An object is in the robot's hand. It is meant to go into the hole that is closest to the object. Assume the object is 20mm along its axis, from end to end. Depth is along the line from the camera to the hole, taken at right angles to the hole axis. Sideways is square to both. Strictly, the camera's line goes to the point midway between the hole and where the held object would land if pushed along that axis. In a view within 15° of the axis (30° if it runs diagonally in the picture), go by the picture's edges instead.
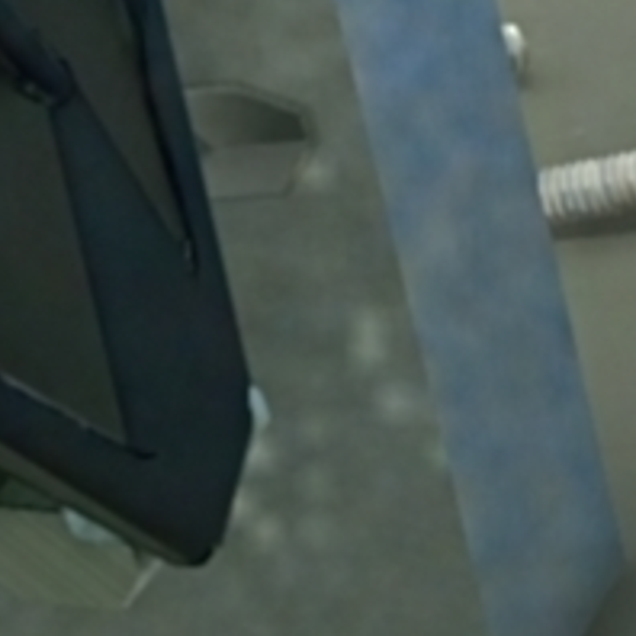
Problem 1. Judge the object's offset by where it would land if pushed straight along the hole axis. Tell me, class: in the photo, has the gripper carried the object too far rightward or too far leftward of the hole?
It has carried it too far rightward.

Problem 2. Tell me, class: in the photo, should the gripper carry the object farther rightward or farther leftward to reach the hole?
It should carry it farther leftward.

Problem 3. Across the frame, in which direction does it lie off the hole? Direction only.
right

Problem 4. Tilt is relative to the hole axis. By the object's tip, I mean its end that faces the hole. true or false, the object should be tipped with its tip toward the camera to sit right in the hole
false

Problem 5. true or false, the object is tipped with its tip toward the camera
true
